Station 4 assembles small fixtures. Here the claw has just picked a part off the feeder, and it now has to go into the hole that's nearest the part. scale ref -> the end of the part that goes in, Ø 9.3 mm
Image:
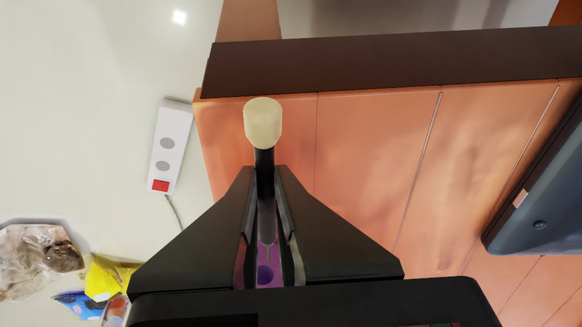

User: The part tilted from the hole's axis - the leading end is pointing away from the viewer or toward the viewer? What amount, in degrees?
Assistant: away, 8°

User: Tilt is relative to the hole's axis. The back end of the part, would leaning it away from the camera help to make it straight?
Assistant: Yes

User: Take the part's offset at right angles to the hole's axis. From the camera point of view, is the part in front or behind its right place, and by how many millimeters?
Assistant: In front, 1.4 mm

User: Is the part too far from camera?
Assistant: No

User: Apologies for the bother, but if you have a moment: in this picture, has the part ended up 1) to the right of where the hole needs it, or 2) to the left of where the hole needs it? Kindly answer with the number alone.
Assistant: 1

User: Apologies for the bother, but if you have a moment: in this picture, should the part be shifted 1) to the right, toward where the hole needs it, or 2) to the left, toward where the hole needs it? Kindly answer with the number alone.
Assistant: 2
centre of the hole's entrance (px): (262, 274)
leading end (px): (268, 262)
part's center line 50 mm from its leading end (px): (266, 212)
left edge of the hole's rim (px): (251, 275)
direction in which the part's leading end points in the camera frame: [-0.03, 0.66, 0.75]
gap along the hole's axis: 14.1 mm
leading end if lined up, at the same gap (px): (262, 260)
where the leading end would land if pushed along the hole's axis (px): (269, 276)
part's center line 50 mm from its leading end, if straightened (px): (266, 200)
